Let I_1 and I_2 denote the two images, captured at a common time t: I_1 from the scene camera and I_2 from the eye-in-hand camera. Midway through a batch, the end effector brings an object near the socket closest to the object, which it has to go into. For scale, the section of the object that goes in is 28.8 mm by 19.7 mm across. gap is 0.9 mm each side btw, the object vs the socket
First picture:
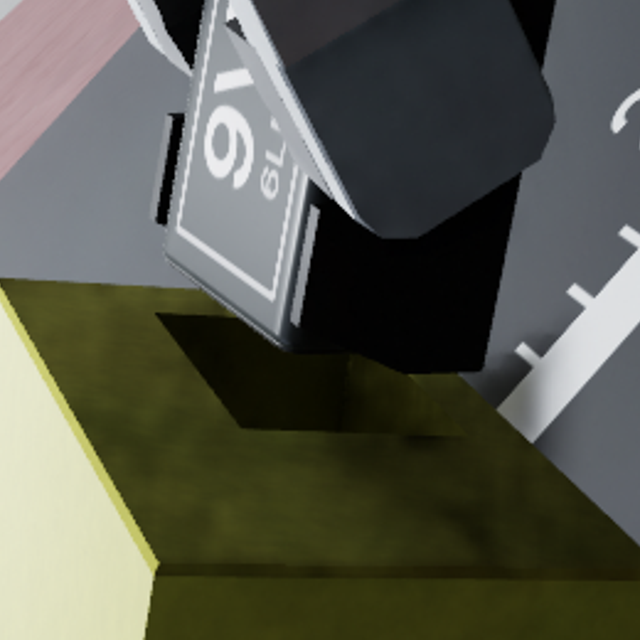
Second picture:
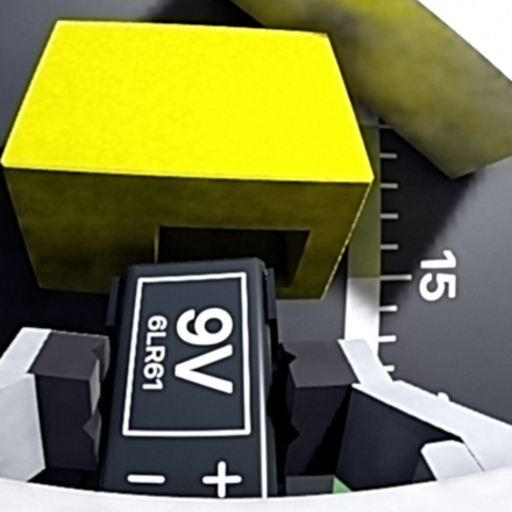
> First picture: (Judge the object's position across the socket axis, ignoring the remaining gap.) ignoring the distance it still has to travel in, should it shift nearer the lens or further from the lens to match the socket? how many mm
further from the lens, 6.5 mm

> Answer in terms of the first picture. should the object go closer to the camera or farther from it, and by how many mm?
farther from the camera, 6.5 mm

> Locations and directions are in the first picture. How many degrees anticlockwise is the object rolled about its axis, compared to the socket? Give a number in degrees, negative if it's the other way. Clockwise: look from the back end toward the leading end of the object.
11

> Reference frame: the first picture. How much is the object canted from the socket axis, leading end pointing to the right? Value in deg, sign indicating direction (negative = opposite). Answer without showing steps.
-1

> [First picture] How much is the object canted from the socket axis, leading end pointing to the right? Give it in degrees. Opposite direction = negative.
-1

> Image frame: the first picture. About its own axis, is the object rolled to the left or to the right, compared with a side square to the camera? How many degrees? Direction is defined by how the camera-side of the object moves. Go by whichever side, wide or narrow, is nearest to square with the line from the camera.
33 deg right
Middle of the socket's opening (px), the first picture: [304, 371]
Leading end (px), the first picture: [310, 317]
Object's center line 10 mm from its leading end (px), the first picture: [329, 211]
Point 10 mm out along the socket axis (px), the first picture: [321, 269]
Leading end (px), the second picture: [200, 281]
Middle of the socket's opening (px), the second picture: [228, 260]
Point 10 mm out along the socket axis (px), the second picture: [229, 301]
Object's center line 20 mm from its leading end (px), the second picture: [197, 376]
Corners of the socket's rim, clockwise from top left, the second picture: [154, 225], [310, 230], [290, 287], [155, 284]
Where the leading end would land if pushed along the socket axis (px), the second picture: [200, 251]
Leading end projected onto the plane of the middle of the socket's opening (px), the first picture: [297, 393]

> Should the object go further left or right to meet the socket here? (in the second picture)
right

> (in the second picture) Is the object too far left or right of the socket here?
left
